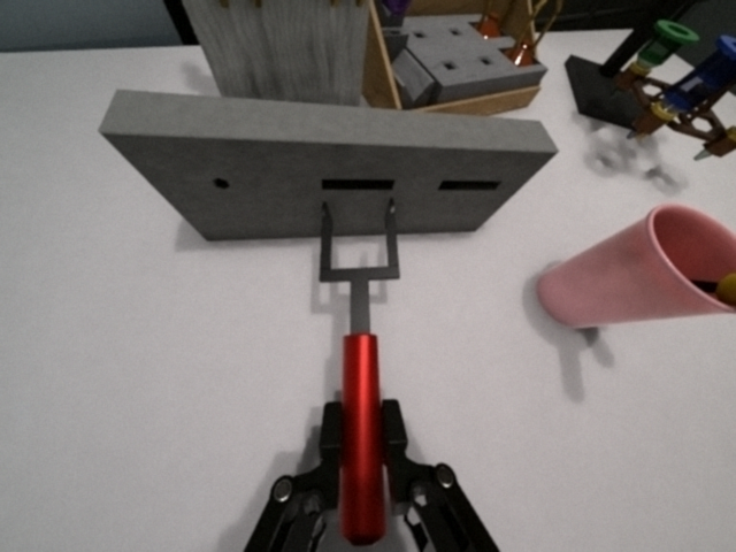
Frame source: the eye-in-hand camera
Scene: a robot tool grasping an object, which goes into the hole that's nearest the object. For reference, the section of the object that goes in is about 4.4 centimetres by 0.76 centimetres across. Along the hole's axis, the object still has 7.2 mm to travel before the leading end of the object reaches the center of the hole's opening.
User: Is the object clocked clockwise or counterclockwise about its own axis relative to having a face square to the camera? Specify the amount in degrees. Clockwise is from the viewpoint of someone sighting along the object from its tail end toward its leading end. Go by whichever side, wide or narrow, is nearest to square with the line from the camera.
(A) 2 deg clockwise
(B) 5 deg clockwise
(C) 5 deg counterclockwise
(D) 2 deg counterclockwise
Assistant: C
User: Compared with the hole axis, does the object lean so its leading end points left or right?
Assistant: Right
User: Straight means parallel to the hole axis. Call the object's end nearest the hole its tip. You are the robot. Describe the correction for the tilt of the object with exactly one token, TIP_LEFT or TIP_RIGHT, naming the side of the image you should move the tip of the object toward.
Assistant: TIP_LEFT
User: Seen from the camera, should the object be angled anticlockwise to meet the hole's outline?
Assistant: No
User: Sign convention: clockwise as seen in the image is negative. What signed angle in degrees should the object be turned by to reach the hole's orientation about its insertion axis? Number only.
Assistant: -11
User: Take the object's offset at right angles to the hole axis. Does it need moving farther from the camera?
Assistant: No.
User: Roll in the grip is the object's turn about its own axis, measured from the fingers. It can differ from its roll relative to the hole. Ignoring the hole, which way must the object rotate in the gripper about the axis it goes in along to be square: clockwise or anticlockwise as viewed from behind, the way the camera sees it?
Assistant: clockwise
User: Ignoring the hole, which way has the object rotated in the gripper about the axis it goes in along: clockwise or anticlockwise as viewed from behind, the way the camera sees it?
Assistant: anticlockwise
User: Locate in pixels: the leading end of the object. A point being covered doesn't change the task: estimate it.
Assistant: (358, 200)
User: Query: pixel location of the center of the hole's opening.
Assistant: (358, 184)
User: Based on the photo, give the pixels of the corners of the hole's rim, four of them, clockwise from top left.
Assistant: (321, 178), (395, 179), (392, 190), (321, 189)
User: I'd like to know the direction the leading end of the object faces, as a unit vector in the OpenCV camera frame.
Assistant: [-0.03, -0.94, 0.35]
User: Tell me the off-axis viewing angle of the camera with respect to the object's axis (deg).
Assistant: 51 deg
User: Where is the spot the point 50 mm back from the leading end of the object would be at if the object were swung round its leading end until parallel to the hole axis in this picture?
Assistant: (368, 273)
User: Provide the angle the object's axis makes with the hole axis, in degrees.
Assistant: 6 deg
